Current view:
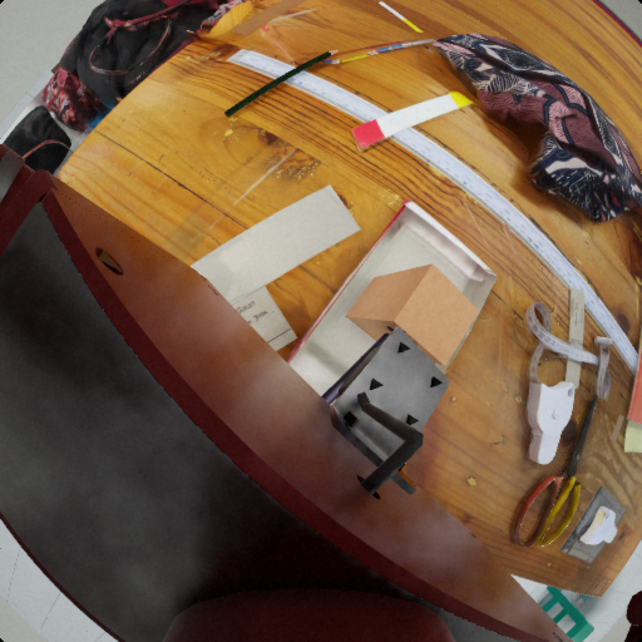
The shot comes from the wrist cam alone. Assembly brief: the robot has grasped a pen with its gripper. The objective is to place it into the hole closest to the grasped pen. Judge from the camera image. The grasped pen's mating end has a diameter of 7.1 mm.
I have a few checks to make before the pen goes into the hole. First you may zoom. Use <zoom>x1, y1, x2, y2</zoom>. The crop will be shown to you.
<zoom>350, 280, 480, 410</zoom>
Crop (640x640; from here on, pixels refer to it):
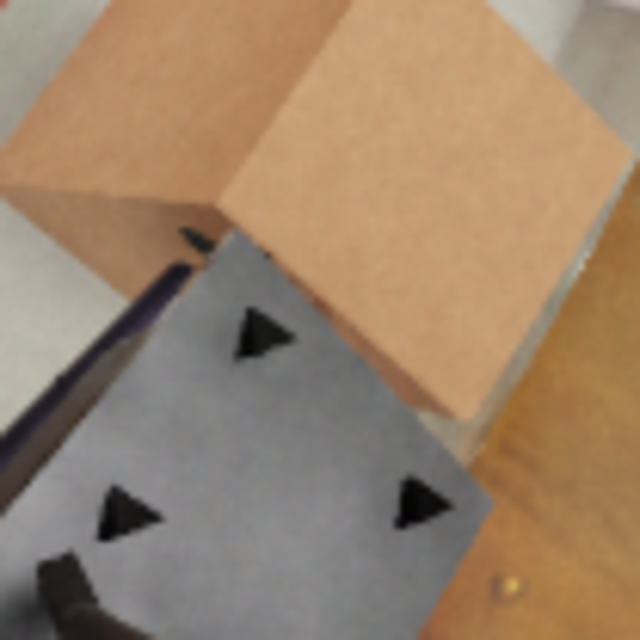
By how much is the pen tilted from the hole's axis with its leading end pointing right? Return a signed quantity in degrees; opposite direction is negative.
8
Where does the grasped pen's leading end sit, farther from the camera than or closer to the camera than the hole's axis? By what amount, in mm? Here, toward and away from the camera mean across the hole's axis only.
Hard to tell from this view: probably between 6.0 mm closer and 10.0 mm farther. I'd look again from closer, or from another side.
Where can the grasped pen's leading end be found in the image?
[197, 275]
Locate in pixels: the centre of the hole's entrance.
[215, 254]
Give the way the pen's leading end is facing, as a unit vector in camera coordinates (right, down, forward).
[0.71, -0.70, 0.05]
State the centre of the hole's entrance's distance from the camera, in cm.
17.9 cm
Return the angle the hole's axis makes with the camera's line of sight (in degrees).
78°
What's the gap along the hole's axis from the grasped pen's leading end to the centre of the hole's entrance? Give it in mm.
3.0 mm
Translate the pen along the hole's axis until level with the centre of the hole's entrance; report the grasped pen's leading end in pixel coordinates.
[211, 255]
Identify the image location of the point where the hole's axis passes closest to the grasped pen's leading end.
[201, 274]
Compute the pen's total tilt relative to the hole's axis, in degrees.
8°
